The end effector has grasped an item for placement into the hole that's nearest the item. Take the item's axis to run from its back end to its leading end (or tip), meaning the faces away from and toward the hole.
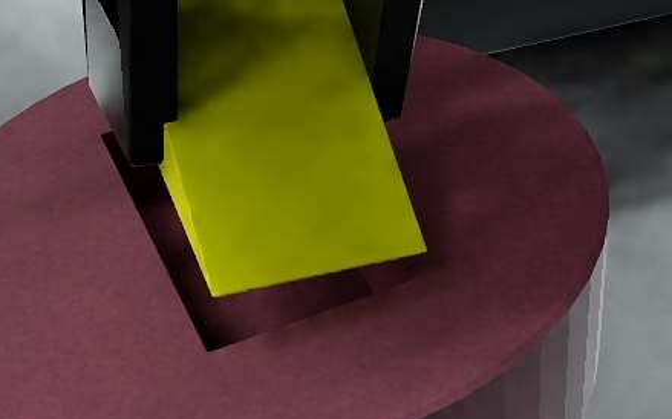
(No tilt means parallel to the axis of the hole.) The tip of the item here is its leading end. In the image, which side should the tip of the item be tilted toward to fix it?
Right
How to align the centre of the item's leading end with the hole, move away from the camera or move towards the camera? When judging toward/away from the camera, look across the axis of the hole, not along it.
away
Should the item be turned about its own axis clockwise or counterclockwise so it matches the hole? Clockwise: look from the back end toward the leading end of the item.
counterclockwise
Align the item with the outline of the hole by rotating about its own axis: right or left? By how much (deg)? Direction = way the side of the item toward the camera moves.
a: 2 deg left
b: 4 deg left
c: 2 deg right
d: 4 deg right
c
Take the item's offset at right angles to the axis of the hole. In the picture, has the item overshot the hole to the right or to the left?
It has overshot to the right.
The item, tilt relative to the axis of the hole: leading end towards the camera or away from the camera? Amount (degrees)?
away, 8 deg
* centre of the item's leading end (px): (250, 131)
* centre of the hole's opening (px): (241, 198)
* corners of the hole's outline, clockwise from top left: (99, 134), (267, 81), (418, 279), (207, 352)
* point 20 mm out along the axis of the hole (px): (219, 84)
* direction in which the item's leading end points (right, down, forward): [-0.04, 0.64, 0.77]
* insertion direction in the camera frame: [0.15, 0.72, 0.68]
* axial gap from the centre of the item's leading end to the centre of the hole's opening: 13 mm
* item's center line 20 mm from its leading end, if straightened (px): (227, 3)
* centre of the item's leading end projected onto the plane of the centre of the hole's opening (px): (262, 202)
